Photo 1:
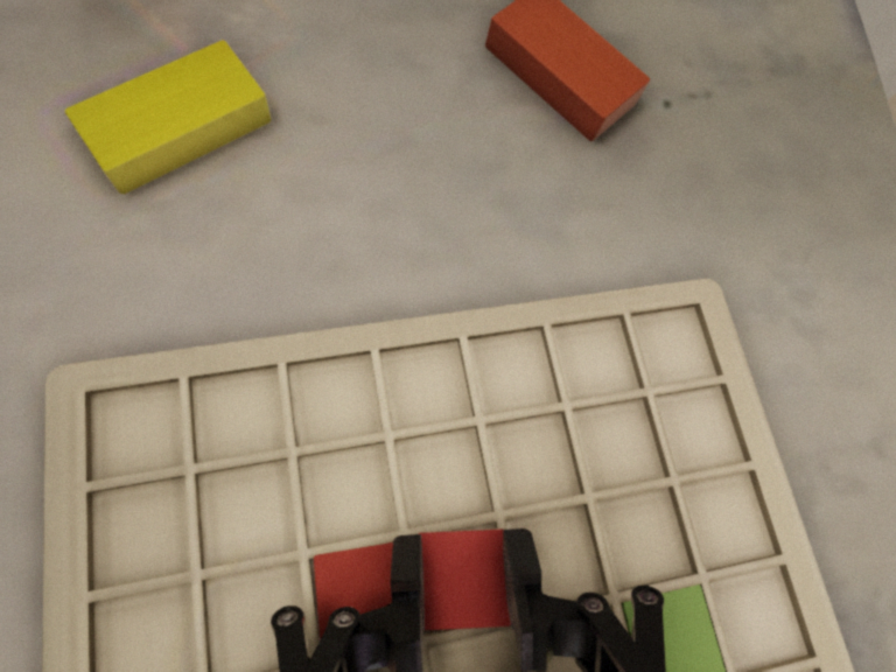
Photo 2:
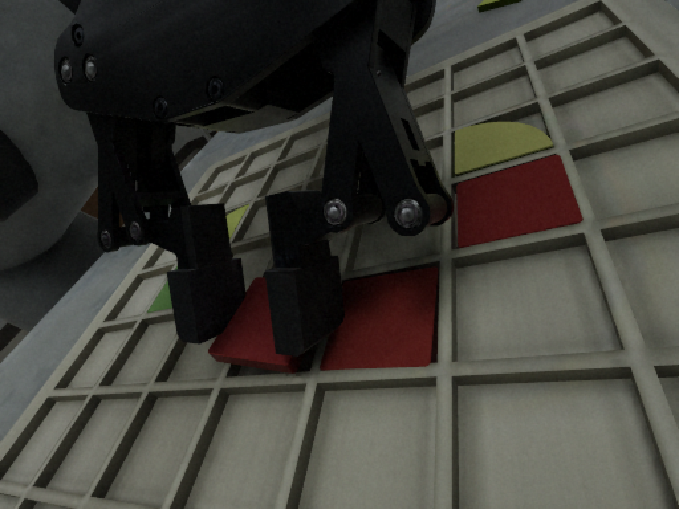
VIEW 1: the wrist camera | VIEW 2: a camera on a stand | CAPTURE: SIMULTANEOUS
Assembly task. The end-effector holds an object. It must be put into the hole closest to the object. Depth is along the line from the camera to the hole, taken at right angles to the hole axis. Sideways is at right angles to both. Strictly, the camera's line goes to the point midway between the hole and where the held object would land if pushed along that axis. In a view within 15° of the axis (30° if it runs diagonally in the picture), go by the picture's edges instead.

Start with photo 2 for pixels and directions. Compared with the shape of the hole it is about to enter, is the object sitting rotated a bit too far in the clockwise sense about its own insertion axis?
Yes

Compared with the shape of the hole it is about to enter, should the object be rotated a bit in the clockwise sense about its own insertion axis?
No

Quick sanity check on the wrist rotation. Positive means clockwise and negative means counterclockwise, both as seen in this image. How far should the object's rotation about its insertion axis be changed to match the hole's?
-8°

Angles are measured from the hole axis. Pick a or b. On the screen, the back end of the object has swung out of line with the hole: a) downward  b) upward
b

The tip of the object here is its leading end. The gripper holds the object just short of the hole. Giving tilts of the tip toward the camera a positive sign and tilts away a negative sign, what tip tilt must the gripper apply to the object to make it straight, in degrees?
+4°

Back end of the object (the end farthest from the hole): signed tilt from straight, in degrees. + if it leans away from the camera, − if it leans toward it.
-4°
